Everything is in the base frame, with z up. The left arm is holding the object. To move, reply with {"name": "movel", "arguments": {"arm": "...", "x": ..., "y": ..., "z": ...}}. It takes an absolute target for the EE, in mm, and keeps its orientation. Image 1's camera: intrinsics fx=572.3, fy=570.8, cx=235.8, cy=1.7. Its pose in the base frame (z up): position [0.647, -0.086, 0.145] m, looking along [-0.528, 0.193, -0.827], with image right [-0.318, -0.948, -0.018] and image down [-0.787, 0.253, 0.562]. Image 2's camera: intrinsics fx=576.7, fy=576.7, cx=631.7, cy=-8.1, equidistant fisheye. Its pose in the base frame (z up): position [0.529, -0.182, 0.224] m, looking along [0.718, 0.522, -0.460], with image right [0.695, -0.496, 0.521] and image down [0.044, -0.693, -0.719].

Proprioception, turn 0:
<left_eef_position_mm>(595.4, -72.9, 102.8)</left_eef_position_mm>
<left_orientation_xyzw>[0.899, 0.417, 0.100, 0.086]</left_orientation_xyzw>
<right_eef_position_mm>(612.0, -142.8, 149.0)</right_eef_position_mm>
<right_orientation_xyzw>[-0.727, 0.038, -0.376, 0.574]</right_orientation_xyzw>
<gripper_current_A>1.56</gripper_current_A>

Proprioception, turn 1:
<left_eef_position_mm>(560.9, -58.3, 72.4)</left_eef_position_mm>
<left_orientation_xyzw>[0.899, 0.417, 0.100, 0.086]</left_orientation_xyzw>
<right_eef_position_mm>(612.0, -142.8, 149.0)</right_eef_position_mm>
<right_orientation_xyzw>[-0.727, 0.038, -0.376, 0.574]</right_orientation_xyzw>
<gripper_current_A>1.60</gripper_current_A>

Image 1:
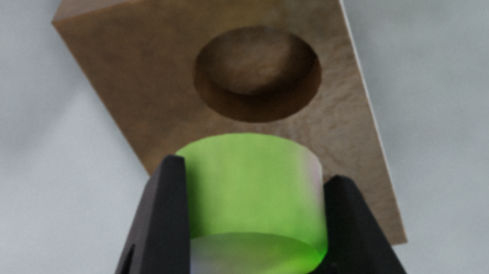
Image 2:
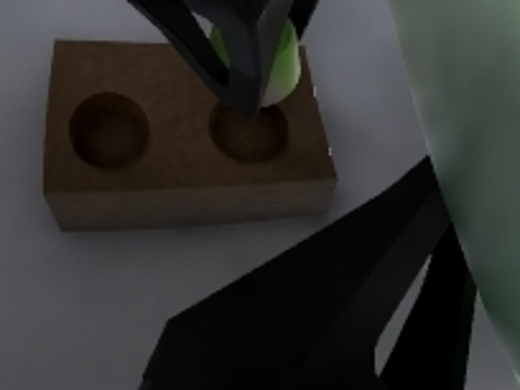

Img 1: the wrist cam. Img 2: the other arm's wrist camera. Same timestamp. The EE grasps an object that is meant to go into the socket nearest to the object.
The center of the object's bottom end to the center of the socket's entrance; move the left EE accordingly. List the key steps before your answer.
Now at (560.9, -58.3, 72.4)
Move by (-0.9, -2.6, -28.1)
x: 560.9 - 0.9 = 560.0
y: -58.3 - 2.6 = -60.9
z: 72.4 - 28.1 = 44.3
So: {"name": "movel", "arguments": {"arm": "left", "x": 560.0, "y": -60.9, "z": 44.3}}
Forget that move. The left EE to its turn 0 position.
{"name": "movel", "arguments": {"arm": "left", "x": 595.4, "y": -72.9, "z": 102.8}}
